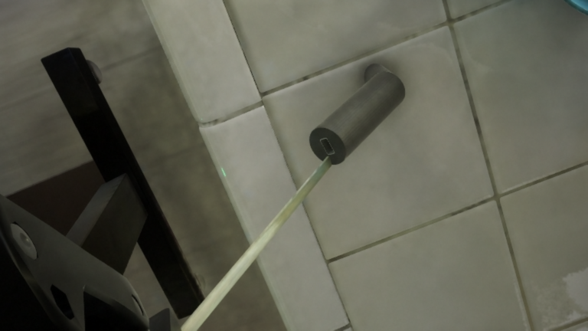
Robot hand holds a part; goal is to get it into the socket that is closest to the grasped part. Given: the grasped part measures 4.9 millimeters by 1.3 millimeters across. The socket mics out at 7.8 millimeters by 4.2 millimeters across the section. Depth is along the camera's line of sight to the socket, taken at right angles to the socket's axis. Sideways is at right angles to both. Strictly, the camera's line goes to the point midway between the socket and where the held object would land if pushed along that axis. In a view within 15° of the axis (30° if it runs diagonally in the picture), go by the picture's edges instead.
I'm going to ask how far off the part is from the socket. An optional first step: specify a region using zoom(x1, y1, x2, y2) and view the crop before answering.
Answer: zoom(260, 110, 360, 210)
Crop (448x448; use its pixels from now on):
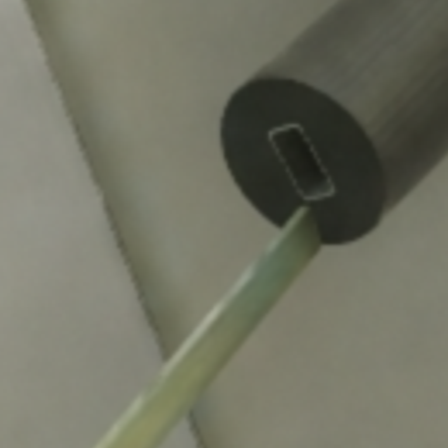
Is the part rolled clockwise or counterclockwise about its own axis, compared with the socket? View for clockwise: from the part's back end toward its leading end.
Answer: clockwise
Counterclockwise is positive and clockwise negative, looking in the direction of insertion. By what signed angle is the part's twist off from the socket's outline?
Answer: -14°
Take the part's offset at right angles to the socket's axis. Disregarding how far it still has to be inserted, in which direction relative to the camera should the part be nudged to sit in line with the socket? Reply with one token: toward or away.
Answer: toward
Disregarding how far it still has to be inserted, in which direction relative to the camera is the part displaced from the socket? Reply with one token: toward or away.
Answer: away
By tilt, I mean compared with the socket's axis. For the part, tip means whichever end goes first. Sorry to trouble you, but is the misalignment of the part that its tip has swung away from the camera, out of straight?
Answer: Yes
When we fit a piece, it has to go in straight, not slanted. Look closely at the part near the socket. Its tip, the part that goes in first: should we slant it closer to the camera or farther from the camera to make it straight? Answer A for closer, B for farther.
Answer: A
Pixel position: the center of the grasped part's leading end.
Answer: (311, 227)
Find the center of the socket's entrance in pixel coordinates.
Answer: (301, 162)
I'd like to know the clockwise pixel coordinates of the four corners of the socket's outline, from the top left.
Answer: (268, 134), (298, 125), (334, 191), (304, 198)
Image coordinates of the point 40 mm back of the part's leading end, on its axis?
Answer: (150, 419)
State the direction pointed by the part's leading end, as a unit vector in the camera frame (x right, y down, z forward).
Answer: [0.41, -0.44, 0.80]
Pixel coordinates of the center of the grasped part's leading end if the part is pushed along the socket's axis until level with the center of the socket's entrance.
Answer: (318, 220)
